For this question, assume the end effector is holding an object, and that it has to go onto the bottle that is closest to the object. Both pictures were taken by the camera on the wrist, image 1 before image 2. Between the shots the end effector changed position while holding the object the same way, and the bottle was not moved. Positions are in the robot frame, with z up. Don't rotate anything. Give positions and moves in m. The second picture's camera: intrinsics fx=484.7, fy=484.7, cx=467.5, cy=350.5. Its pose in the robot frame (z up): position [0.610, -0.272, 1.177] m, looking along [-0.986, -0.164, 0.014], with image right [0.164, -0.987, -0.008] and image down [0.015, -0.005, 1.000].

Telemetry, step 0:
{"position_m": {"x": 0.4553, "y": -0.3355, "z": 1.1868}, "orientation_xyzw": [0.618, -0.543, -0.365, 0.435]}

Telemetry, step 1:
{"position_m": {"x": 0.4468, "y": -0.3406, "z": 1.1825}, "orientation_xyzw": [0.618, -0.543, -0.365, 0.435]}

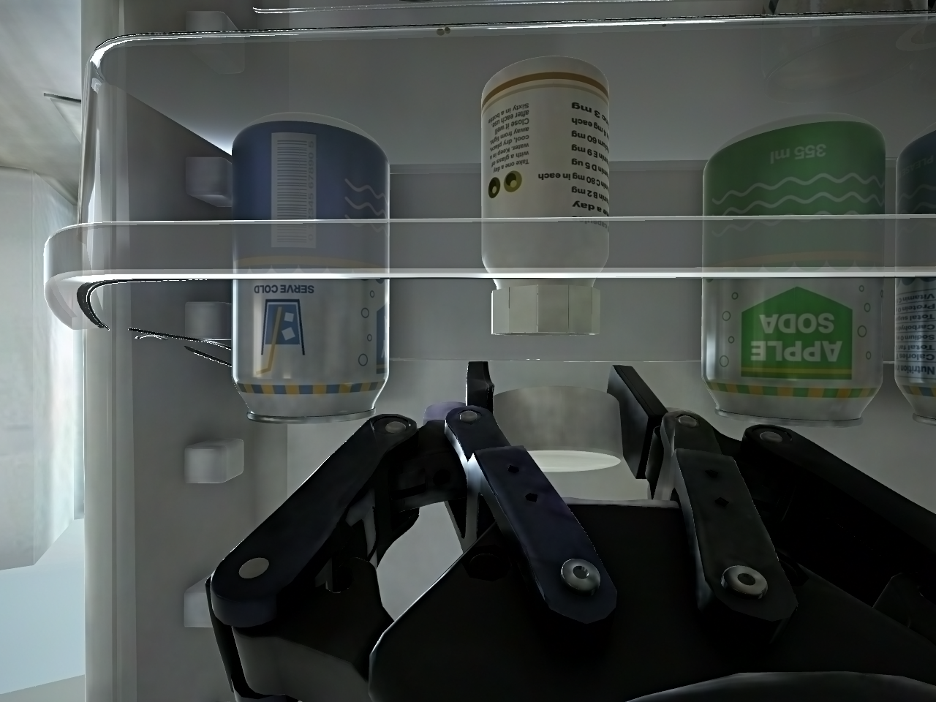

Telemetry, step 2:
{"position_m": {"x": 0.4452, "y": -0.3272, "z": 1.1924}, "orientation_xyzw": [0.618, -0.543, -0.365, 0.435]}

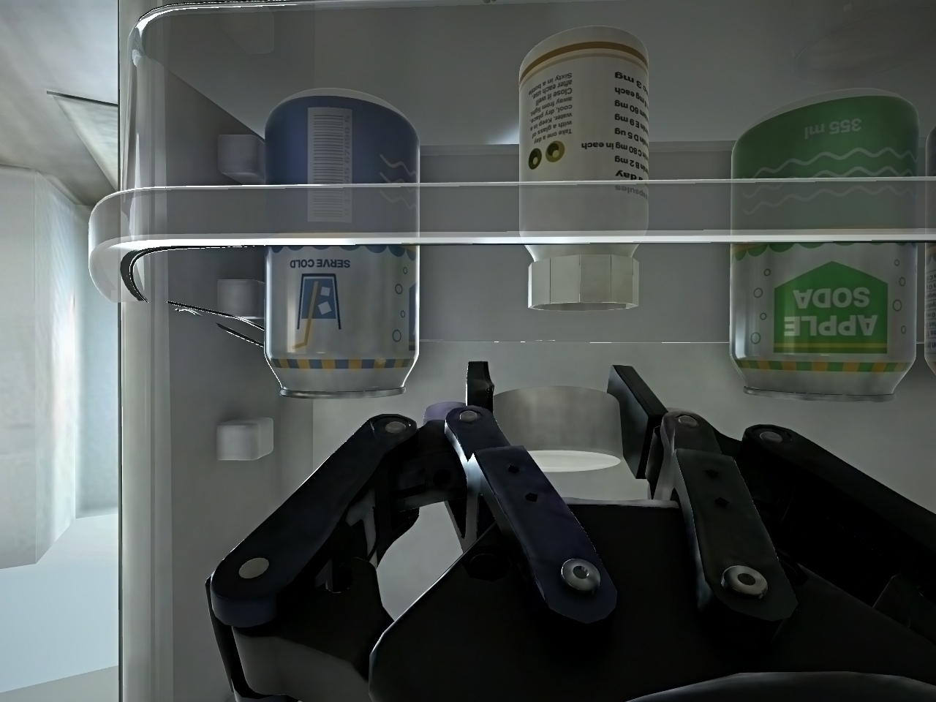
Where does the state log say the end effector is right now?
{"x": 0.4452, "y": -0.3272, "z": 1.1924}
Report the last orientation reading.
[0.618, -0.543, -0.365, 0.435]
